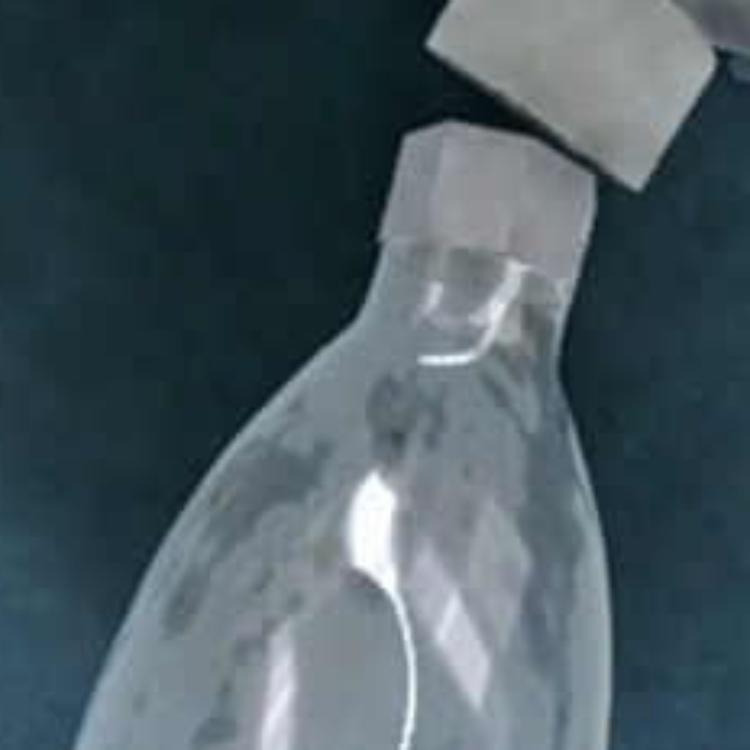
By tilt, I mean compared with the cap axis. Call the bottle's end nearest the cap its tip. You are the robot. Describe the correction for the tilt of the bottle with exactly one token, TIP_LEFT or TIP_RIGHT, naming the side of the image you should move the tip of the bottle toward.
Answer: TIP_RIGHT
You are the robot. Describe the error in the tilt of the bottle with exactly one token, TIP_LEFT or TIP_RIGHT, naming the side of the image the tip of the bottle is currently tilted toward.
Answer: TIP_LEFT
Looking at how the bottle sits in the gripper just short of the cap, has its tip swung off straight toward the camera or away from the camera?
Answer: Its tip has swung 22° away from the camera.
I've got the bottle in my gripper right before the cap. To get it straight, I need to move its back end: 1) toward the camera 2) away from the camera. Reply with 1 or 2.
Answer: 2
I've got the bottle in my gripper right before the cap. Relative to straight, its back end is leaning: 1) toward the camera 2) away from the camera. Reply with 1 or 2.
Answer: 1
